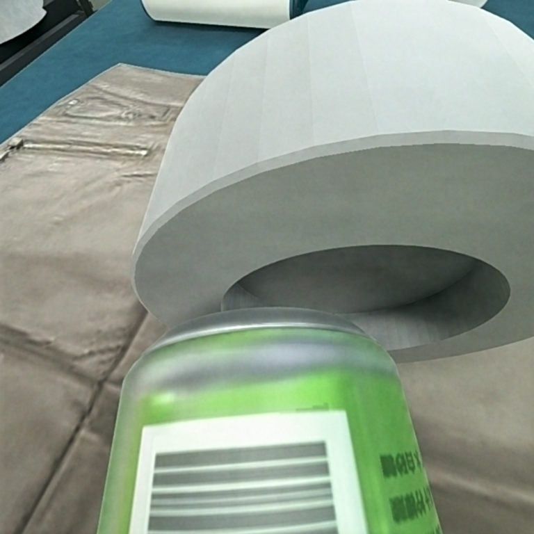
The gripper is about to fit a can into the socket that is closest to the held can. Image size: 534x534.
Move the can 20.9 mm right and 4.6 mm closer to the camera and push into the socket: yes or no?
No. Tilt the can's back end 6° left, pivoting on its leading end. Then make that move, and guide it straight in.
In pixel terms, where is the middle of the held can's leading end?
[260, 345]
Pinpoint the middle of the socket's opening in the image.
[351, 318]
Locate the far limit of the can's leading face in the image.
[270, 367]
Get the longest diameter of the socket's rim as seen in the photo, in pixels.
289 px
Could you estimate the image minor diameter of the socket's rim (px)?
107 px
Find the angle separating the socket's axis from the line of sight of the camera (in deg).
69°
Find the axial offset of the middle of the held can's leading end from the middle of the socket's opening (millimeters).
4.9 mm
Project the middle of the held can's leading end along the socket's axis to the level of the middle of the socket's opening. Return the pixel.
[261, 325]
